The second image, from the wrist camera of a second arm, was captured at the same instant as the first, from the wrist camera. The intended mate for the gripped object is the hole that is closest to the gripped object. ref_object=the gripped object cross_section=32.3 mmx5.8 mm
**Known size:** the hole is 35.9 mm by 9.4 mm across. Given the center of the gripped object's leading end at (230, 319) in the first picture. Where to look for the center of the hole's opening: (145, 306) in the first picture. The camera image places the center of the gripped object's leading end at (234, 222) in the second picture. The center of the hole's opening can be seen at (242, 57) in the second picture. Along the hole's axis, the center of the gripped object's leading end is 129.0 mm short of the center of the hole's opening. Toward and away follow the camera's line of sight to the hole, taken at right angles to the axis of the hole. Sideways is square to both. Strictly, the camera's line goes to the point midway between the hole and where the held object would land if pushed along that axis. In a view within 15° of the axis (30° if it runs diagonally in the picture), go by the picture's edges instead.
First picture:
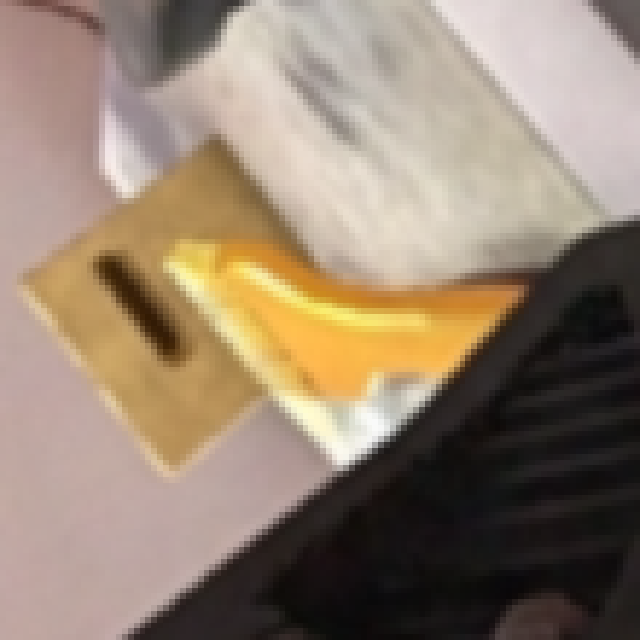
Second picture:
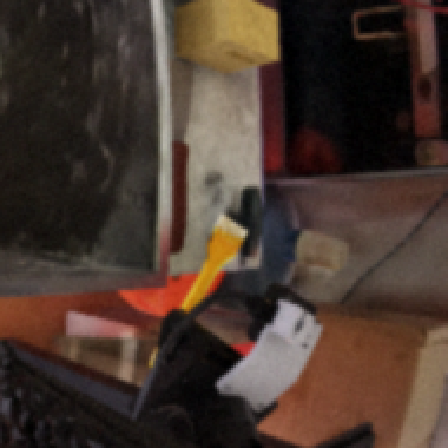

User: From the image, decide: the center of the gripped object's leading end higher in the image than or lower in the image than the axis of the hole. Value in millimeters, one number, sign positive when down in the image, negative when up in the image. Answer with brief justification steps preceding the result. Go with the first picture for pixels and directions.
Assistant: Leading end at (230, 319), hole at (145, 306)
Gap along the axis ≈ 129.0 mm
Pushed straight in, it lands at (143, 316)
Its miss has a component of 10.6 px down in the image
Scale that way ≈ 3.87 px/mm
Offset = 10.6 / 3.87 = 2.7 mm
Answer: 2.7
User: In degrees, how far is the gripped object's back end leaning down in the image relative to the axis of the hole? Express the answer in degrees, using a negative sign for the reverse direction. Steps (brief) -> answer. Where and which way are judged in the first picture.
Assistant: Leading end at (230, 319)
50 mm back along its center line: (426, 330)
If it were straight, that would be at (301, 321)
The difference has a component of 9.3 px down in the image
At about 7.85 px/mm, that's 9.3 / 7.85 = 1.2 mm
Its back end leans asin(1.2 / 50) = 1° that way, so its leading end points up in the image
Answer: 1
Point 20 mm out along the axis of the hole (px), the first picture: (154, 305)
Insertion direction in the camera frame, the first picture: [-0.34, 0.21, 0.91]
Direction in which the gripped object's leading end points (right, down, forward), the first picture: [-0.66, 0.15, 0.74]
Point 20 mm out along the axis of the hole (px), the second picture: (242, 82)
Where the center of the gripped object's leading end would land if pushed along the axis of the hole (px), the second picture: (242, 56)
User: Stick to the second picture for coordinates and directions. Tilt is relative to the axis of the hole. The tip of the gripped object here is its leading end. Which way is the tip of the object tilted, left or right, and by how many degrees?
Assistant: Right, 21 degrees
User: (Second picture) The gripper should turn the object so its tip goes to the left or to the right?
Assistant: So the tip goes to the left.
